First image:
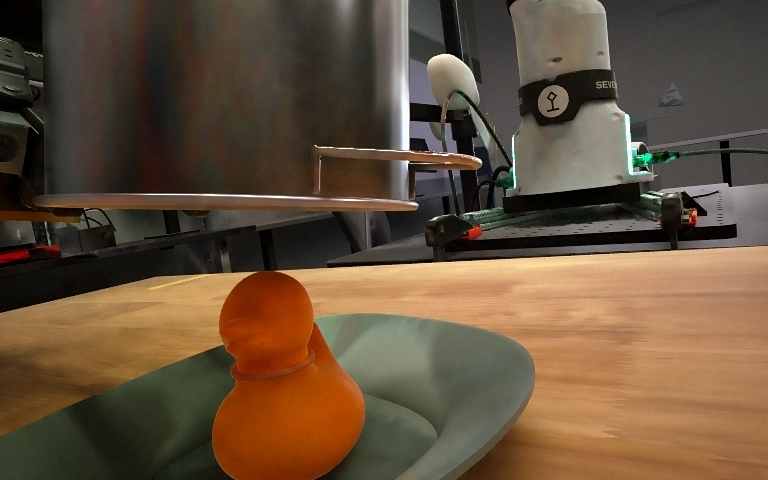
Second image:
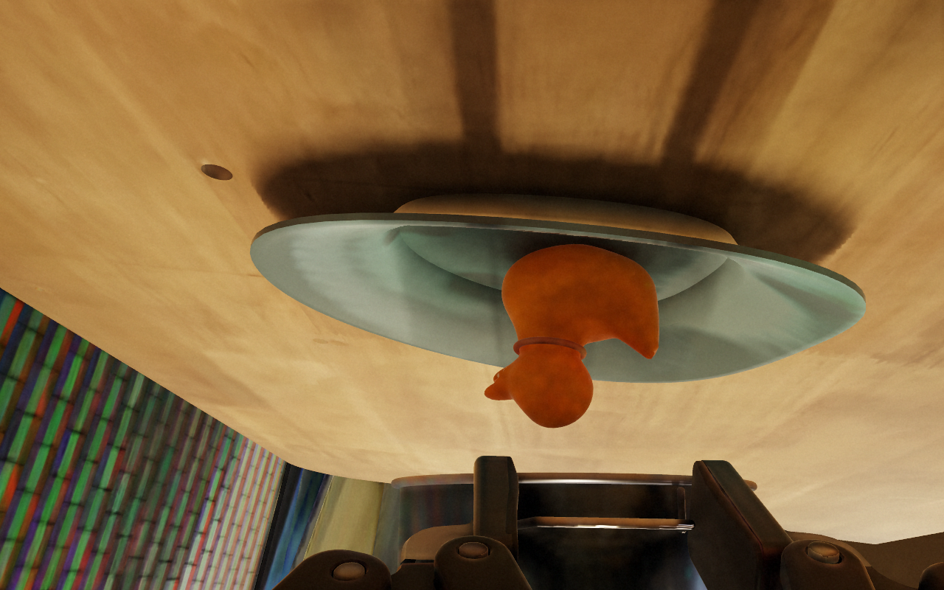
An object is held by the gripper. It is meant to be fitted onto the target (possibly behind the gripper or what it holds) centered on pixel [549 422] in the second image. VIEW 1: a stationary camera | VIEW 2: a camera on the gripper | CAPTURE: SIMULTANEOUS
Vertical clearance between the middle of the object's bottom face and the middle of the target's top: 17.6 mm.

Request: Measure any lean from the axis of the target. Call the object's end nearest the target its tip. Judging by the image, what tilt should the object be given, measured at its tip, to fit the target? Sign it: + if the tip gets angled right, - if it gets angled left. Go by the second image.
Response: 6.3°

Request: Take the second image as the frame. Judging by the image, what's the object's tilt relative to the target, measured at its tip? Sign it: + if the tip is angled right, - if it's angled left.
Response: -6.3°

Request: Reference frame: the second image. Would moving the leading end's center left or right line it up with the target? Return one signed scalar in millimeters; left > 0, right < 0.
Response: 7

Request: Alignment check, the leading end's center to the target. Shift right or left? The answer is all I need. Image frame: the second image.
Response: left

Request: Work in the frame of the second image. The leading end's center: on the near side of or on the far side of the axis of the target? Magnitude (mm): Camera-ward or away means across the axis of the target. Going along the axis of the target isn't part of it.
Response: near side, 10 mm

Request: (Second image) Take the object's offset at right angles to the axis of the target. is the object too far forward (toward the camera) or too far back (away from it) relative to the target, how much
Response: too far forward, 10 mm

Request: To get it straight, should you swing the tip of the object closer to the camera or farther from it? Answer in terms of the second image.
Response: farther

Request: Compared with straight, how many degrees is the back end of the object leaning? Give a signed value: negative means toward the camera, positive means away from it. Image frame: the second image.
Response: +5.6°

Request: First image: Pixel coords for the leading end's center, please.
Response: (243, 209)

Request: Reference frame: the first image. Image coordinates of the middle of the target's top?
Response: (262, 276)

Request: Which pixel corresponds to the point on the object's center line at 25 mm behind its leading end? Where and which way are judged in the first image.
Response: (242, 118)

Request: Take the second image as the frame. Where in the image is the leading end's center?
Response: (569, 481)

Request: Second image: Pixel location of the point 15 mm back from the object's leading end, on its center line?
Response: (570, 539)

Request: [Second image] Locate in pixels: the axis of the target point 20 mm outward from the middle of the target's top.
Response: (543, 492)

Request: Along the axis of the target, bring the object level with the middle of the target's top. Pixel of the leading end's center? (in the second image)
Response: (574, 417)

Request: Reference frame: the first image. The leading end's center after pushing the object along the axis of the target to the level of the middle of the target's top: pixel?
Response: (253, 272)

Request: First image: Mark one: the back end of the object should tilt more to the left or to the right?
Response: left

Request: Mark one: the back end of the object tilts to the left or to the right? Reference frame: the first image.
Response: right
